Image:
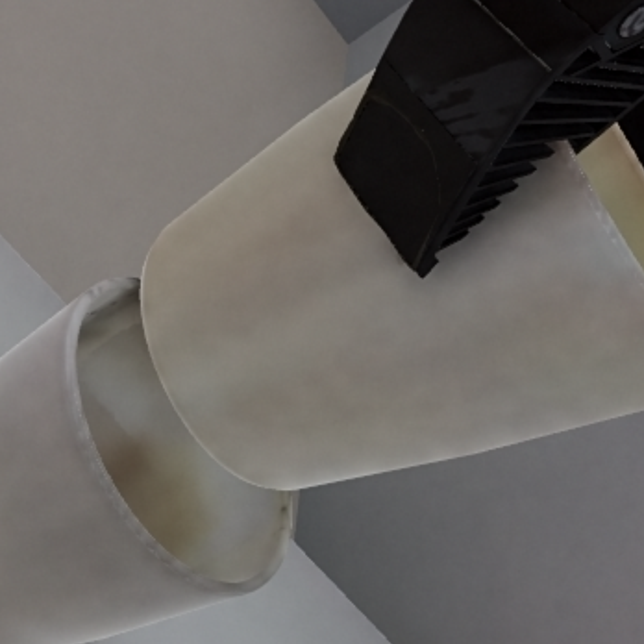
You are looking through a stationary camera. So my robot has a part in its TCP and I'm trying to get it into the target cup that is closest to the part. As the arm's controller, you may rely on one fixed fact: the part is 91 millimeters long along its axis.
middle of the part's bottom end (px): (230, 353)
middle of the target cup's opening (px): (191, 421)
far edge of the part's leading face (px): (286, 326)
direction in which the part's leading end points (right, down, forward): [-0.71, 0.43, 0.55]
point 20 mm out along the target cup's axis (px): (255, 387)
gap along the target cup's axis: 17 mm
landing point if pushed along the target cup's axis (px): (176, 384)
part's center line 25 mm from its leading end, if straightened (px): (316, 305)

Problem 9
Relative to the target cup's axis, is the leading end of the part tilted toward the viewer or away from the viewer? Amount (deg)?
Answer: 4° away

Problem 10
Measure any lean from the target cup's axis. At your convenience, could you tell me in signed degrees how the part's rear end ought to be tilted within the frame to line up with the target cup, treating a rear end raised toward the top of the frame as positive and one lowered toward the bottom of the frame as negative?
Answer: +4°

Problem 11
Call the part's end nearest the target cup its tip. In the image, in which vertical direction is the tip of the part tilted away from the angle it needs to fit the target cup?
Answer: Up
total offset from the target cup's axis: 10 mm
